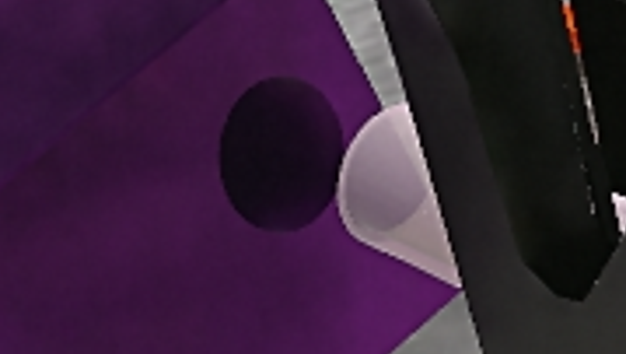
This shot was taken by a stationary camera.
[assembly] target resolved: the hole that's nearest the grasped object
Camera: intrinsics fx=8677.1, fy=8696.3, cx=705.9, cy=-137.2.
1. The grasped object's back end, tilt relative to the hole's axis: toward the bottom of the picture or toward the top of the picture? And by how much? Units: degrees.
down, 15.6°

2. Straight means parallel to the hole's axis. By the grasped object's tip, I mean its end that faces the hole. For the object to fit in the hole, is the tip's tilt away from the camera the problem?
No

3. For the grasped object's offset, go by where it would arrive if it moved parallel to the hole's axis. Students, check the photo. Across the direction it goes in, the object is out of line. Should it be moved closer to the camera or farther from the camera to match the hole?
Closer

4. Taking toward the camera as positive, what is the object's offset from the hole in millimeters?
-3 mm

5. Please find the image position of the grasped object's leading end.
(391, 172)

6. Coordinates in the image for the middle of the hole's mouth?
(281, 154)

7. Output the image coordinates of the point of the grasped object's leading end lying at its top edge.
(409, 102)

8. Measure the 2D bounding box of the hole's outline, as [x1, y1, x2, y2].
[218, 75, 344, 233]

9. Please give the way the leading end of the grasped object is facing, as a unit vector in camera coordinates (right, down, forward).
[-0.70, -0.29, 0.65]

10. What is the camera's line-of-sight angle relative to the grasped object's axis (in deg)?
48.1°

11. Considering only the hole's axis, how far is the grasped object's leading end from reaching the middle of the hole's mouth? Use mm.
9 mm

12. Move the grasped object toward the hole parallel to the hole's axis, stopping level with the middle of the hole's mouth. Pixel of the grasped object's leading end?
(317, 168)

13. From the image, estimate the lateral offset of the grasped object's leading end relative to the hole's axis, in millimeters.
3 mm
